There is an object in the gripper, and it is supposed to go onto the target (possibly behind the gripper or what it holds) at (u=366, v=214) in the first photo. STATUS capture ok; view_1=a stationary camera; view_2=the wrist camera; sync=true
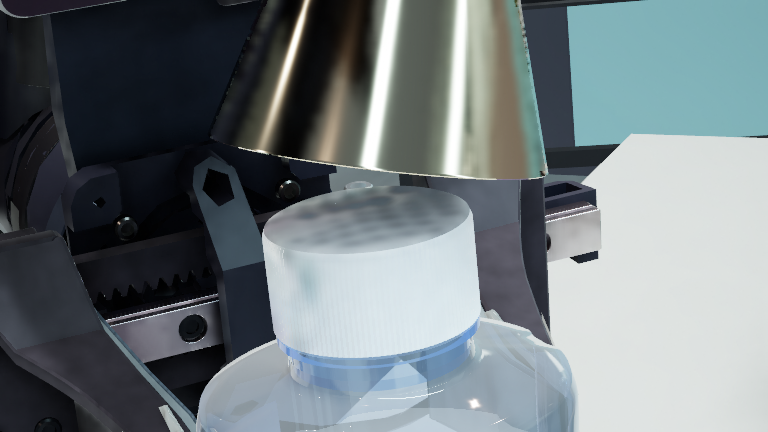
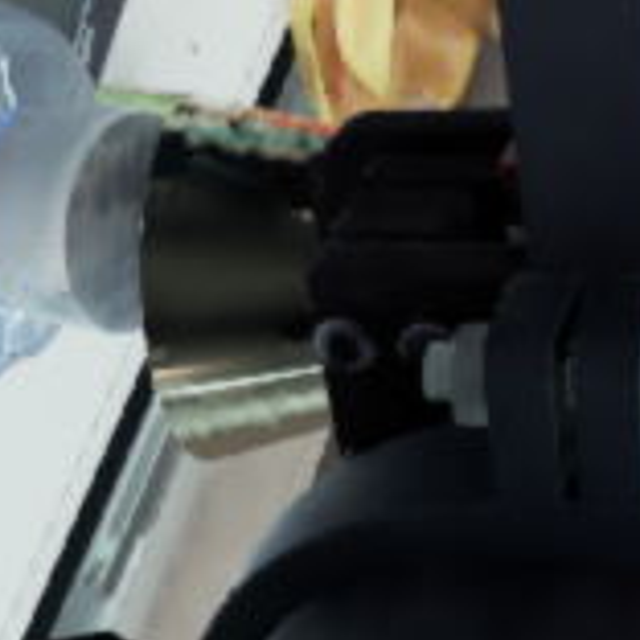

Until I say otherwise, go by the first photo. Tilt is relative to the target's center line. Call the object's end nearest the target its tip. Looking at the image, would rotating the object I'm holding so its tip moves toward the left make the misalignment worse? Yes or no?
Yes
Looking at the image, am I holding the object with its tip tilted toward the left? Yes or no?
Yes
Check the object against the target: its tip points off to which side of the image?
Left
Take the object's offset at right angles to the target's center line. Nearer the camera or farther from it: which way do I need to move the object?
Farther from it.
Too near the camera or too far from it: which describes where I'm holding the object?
Too near the camera.
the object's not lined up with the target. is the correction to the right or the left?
to the left
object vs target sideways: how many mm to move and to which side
3 mm, left
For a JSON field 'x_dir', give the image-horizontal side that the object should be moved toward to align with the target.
left
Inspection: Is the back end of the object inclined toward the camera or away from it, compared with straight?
The back end is inclined 10.6° away from the camera.
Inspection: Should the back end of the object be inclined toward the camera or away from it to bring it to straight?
The back end should be inclined 10.6° toward the camera.
